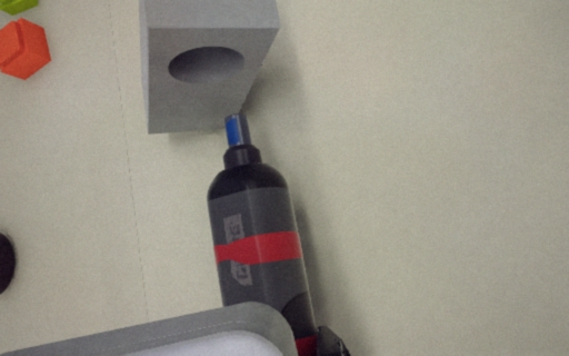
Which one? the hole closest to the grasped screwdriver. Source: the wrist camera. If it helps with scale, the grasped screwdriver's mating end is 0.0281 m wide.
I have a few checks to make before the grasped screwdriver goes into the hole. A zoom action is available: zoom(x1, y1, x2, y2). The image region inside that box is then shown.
zoom(120, 10, 450, 340)
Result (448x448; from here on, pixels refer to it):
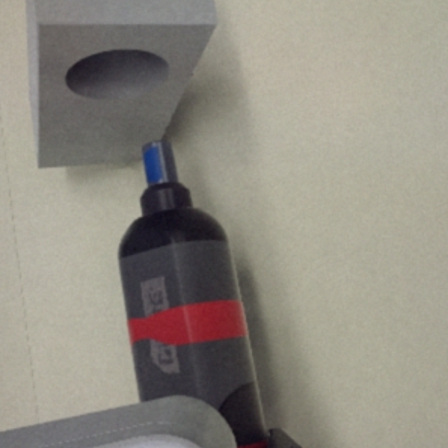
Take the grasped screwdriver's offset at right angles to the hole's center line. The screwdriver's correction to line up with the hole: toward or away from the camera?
Toward
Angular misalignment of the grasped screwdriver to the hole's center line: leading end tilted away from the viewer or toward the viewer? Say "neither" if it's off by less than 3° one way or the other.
neither
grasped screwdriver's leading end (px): (156, 146)
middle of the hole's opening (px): (118, 76)
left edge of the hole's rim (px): (65, 83)
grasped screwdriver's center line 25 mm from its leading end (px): (169, 220)
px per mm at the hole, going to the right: 3.2
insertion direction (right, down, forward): [-0.18, -0.96, 0.21]
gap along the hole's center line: 21.0 mm
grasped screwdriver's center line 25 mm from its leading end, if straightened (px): (169, 220)
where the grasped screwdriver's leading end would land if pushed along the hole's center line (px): (146, 87)
